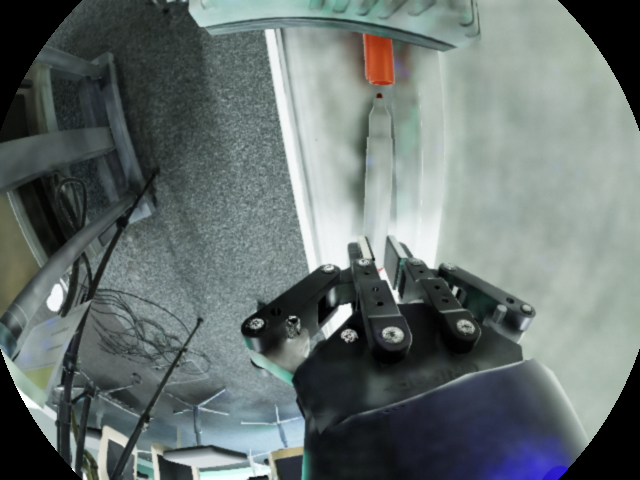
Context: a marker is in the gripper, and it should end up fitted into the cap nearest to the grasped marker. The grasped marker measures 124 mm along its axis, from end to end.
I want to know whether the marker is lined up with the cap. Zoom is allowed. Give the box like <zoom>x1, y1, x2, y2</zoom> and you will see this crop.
<zoom>330, 60, 430, 160</zoom>
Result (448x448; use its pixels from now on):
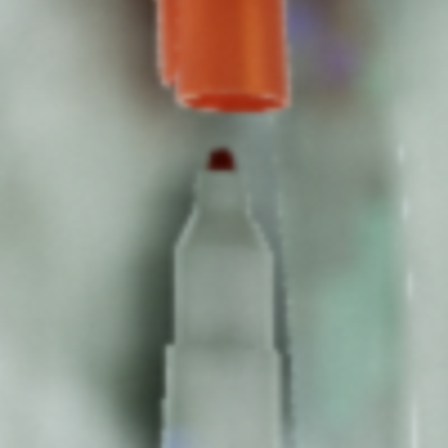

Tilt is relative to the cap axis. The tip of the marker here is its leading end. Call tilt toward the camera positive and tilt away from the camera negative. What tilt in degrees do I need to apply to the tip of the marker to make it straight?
+7.9°

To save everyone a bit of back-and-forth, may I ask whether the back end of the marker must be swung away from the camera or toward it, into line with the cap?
Away

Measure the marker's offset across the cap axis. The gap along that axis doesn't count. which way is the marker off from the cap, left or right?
left

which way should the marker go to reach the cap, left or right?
right

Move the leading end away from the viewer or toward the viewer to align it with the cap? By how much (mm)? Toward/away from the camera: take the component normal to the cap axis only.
Unclear from this view: probably between 14.0 mm toward and 2.0 mm away. I'd look again from closer, or from another side.
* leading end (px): [221, 149]
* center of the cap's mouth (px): [233, 102]
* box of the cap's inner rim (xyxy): [183, 93, 283, 110]
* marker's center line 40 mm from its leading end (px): [221, 417]
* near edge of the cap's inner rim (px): [233, 93]
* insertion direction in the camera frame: [-0.04, -0.88, -0.47]
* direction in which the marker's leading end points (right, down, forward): [-0.01, -0.94, -0.35]
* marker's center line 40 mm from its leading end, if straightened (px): [222, 416]
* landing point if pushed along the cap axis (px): [219, 105]
